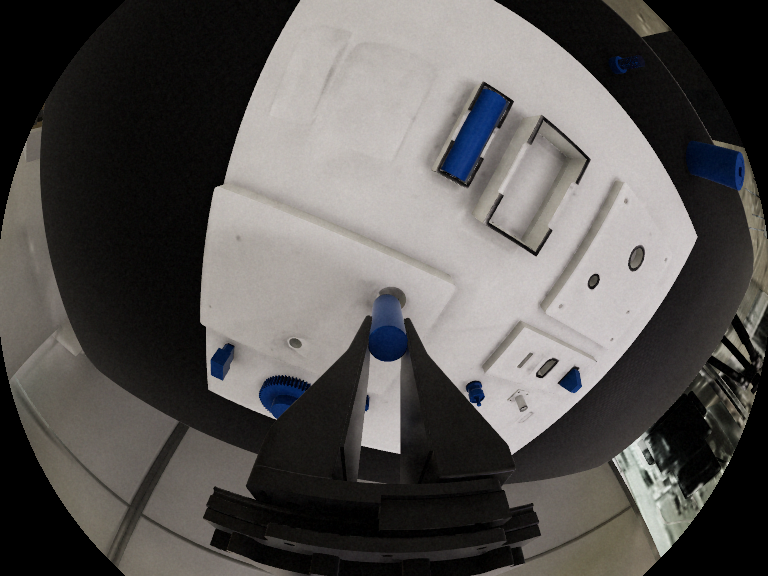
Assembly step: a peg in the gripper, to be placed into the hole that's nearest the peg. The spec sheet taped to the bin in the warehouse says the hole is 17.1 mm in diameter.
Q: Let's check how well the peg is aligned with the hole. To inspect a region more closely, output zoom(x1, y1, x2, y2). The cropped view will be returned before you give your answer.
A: zoom(310, 270, 460, 420)
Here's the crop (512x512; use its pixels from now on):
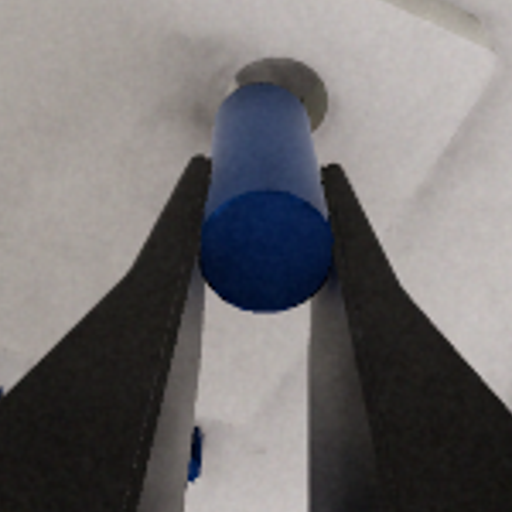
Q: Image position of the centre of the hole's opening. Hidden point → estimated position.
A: (276, 102)
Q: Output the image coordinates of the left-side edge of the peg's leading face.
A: (213, 128)
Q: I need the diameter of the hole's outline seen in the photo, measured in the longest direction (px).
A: 102
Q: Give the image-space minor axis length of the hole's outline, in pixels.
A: 87
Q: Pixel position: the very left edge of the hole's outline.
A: (225, 102)
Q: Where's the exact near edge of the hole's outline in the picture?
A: (276, 57)
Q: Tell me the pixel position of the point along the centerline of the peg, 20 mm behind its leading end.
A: (263, 169)
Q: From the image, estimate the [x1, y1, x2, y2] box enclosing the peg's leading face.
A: [213, 81, 309, 172]
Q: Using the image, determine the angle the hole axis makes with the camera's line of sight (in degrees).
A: 31
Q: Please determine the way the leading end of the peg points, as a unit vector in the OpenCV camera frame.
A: [0.00, -0.23, 0.97]
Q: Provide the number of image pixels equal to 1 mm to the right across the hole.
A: 5.9
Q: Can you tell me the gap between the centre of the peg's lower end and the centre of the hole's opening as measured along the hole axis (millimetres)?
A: 4.2
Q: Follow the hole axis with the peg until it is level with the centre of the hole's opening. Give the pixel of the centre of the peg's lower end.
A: (261, 114)
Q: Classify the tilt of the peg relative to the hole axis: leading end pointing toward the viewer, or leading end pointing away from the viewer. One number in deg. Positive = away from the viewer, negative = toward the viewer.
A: 15
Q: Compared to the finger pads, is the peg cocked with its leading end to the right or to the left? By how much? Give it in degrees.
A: 1° left
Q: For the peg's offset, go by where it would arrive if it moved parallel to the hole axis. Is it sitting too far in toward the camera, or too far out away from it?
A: Too far out away from it
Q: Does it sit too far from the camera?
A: Yes.
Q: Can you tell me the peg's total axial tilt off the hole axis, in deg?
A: 15
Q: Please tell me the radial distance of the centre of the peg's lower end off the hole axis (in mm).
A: 3.4
